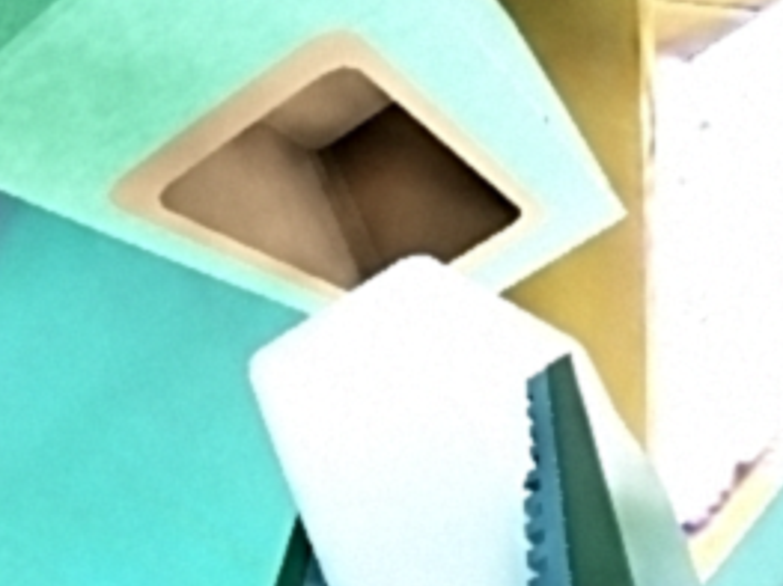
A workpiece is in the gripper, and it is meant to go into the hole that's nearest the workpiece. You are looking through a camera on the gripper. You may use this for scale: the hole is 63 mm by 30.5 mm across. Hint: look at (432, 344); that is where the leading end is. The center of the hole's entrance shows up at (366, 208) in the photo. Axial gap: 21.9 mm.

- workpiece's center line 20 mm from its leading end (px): (492, 474)
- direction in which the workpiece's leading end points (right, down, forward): [-0.39, -0.82, 0.42]
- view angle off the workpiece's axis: 70°
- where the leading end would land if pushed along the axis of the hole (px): (374, 215)
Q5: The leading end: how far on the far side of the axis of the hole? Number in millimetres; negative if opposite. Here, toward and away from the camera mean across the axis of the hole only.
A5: 2.9
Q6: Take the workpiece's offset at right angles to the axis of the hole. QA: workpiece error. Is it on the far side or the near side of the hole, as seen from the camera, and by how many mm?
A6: Far side, 2.9 mm
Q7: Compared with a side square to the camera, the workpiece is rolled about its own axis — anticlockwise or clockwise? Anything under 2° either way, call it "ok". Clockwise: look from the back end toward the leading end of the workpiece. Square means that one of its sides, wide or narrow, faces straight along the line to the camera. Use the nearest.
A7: anticlockwise
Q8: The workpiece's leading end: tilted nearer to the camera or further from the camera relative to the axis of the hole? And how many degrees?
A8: 1° further
